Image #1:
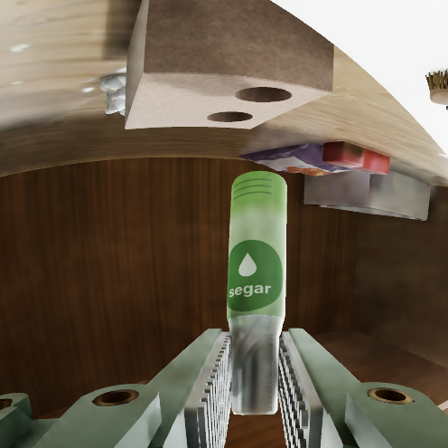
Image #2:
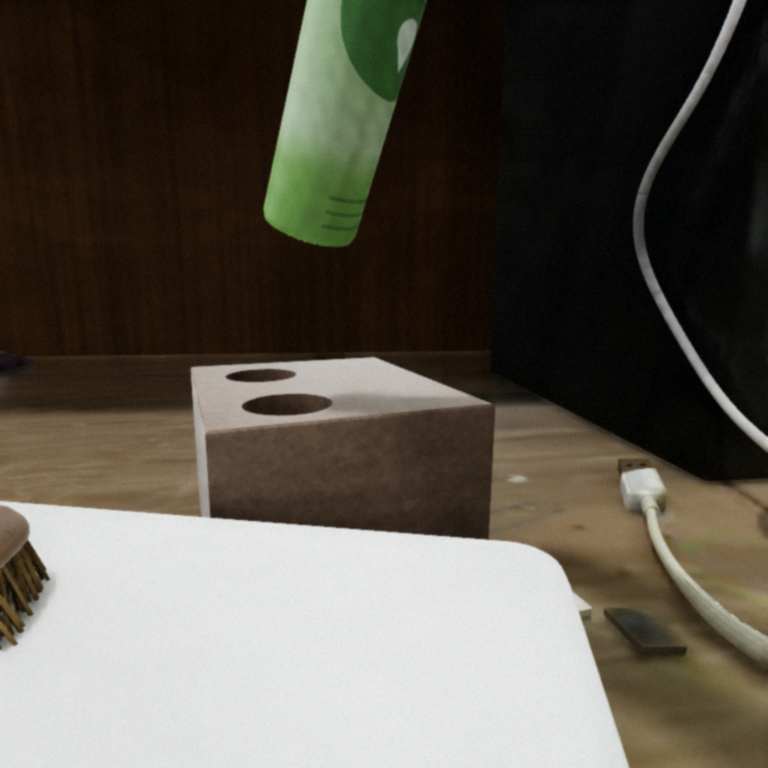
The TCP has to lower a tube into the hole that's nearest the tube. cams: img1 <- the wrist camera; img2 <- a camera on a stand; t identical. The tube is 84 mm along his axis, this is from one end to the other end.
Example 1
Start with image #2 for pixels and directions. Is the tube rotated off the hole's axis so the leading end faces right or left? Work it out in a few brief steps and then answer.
Leading end at (308, 230)
30 mm back along its center line: (348, 69)
If it were straight, that would be at (305, 70)
The difference has a component of 40.1 px right
At about 5.4 px/mm, that's 40.1 / 5.4 = 7.4 mm
Its back end leans asin(7.4 / 30) = 14° that way, so its leading end points left
=> left

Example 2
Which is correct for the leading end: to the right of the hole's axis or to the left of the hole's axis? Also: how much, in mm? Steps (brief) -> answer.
Leading end at (308, 230), hole at (288, 403)
Gap along the axis ≈ 38.3 mm
Pushed straight in, it lands at (312, 410)
Its miss has a component of 23.9 px right
Scale that way ≈ 4.47 px/mm
Offset = 23.9 / 4.47 = 5.3 mm
=> right, 5.3 mm

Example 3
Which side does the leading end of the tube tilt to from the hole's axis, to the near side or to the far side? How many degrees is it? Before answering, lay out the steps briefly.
If it were straight, the tube would be seen about 95° from end-on
It's seen about 73° from end-on
Its back end leans 95 - 73 = 22° to the near side, so its leading end points to the far side
=> far side, 22 deg

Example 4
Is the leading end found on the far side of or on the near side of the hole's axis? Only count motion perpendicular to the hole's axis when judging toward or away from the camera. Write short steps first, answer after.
Image #2: leading end at (308, 230), hole at (288, 403)
Image #1: leading end at (259, 182), hole at (263, 95)
Let g be the gap along the axis, d the offset away from image #2's camera, and s the offset to the right in image #2
s ≈ 5.4 mm
In image #2 it looks 35.6 mm out along the axis: 0.97 g + 0.23 d - 0.01 s = 35.6
In image #1 it looks -0.4 mm across the axis (right is positive): -0.58 d - 0.82 s = -0.4
Solving: g = 38.4 mm, d = -6.9 mm
=> near side
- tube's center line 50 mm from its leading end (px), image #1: (258, 311)
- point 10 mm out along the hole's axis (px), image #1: (262, 117)
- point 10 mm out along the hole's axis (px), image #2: (286, 361)
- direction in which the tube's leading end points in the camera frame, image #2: [-0.31, 0.81, 0.50]
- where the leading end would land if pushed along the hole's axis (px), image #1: (262, 88)

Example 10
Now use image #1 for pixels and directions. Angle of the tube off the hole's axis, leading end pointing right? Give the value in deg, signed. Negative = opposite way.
-1
